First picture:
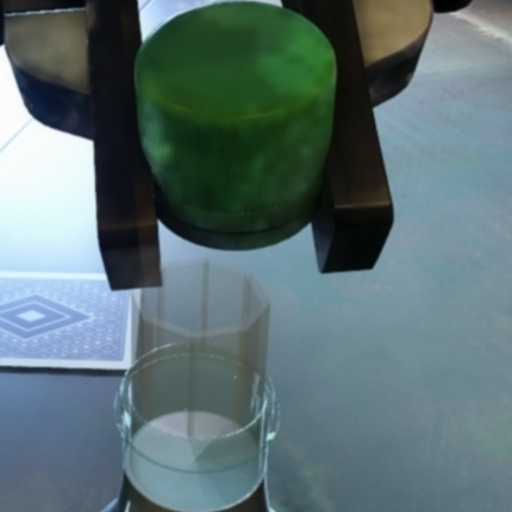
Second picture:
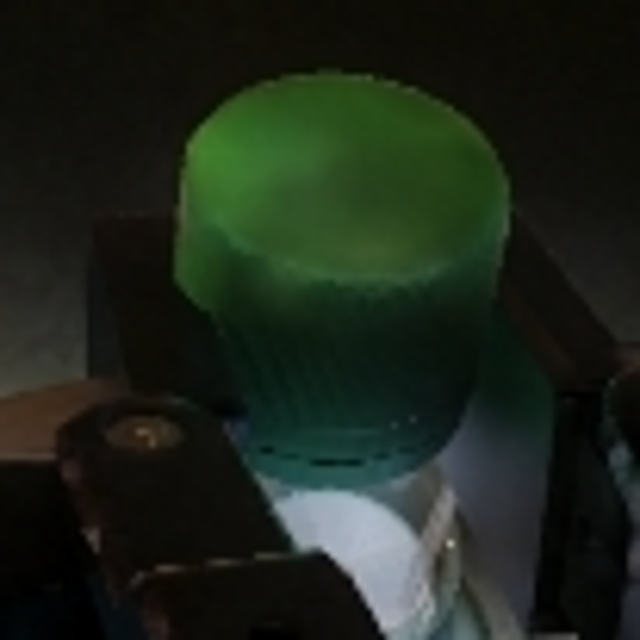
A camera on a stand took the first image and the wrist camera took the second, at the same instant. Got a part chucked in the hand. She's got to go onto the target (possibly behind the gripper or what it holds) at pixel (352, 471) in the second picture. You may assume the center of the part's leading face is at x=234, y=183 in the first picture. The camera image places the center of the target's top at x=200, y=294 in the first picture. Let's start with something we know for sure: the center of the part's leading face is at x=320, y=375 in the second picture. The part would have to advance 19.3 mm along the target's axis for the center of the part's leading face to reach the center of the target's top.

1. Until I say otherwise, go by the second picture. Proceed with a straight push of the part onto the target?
Not yet. Swing the part's tail end 17° to the near side, pivoting on its bottom. Move the part 4.3 mm right. Then guide it straight on.
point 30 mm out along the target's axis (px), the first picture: x=205, y=112
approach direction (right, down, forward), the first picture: [0.00, 0.90, 0.45]
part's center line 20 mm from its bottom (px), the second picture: x=345, y=198
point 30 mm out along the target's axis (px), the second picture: x=384, y=321
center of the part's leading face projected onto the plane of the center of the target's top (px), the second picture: x=306, y=467
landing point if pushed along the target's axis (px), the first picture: x=229, y=298
